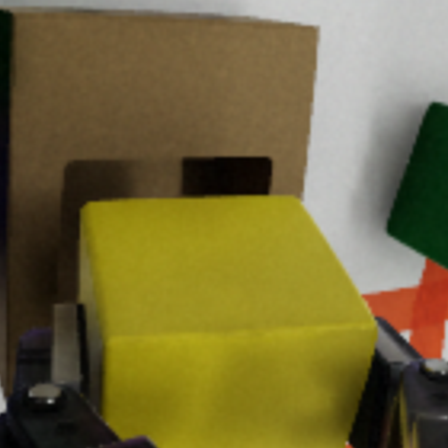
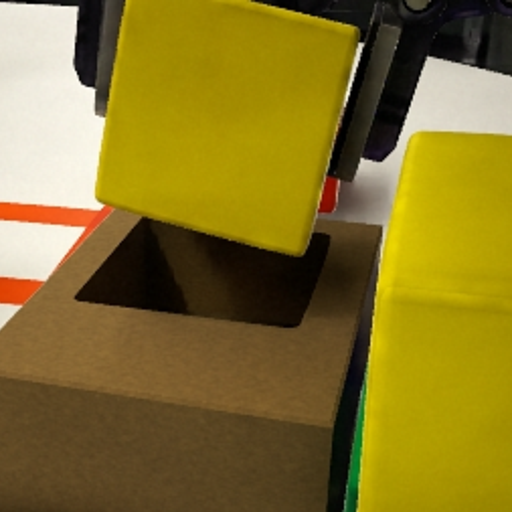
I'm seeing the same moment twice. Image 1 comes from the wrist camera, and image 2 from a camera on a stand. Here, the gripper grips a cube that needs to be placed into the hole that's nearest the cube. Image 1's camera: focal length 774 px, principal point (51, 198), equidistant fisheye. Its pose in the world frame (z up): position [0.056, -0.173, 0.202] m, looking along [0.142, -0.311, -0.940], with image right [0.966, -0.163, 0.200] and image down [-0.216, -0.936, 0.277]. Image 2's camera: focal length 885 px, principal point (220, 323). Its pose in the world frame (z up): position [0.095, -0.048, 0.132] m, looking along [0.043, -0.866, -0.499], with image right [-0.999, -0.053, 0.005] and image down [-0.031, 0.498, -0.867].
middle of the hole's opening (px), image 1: (165, 262)
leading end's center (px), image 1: (184, 287)
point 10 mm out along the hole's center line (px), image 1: (179, 277)
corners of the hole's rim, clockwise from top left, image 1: (62, 158), (273, 156), (249, 349), (54, 366)
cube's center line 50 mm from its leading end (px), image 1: (224, 440)
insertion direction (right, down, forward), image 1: [-0.20, -0.28, 0.94]
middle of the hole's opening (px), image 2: (212, 264)
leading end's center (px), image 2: (214, 211)
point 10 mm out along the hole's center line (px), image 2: (212, 229)
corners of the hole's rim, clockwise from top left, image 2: (144, 213), (334, 234), (299, 330), (71, 300)
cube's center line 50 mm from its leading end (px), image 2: (263, 4)
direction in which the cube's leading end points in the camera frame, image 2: [-0.23, 0.91, 0.34]
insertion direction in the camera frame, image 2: [-0.01, 0.87, 0.50]
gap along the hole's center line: 14.4 mm
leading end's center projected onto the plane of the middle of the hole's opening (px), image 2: (214, 263)
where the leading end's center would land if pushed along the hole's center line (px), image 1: (164, 265)
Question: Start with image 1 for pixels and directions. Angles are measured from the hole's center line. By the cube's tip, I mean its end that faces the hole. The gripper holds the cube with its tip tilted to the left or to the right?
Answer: The tip is tilted to the right.
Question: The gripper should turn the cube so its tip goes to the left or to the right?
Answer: So the tip goes to the left.
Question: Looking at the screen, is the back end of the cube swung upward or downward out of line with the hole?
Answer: downward
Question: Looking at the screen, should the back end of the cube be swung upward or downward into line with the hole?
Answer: upward
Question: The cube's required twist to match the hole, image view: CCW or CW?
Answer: CW
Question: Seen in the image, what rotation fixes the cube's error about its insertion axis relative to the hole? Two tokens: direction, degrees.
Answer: clockwise 4.0
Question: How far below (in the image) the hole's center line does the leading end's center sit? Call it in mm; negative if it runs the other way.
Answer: 0.7
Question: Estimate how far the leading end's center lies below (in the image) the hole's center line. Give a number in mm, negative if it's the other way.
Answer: 0.7
